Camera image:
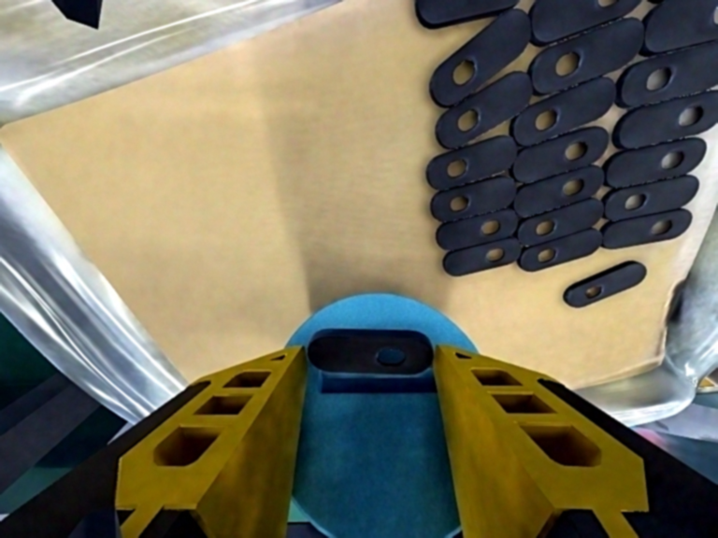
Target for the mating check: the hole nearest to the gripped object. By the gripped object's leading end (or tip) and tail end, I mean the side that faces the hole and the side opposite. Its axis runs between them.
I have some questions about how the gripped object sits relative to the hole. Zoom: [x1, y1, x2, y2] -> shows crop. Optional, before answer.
[230, 200, 510, 480]
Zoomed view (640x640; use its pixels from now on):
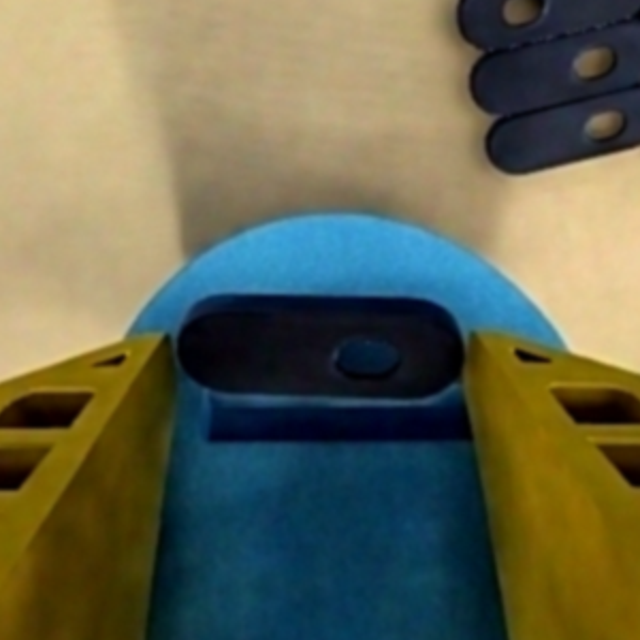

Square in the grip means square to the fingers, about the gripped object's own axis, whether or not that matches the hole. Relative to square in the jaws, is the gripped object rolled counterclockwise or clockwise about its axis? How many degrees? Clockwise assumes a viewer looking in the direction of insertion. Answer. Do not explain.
1 deg clockwise

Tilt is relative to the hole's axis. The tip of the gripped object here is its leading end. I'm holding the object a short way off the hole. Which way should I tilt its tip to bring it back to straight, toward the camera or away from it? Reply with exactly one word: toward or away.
away

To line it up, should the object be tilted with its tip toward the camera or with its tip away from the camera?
Tilt it 21° with its tip away from the camera.

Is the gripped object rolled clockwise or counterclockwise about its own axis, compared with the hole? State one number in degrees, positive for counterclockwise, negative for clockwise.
-2
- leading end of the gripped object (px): (318, 391)
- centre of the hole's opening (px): (342, 412)
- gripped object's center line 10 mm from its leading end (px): (318, 349)
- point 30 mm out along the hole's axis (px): (348, 343)
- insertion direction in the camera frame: [0.03, 0.70, 0.72]
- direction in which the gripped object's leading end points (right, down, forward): [0.02, 0.91, 0.42]
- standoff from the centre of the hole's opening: 1.0 cm
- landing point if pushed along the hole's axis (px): (318, 410)
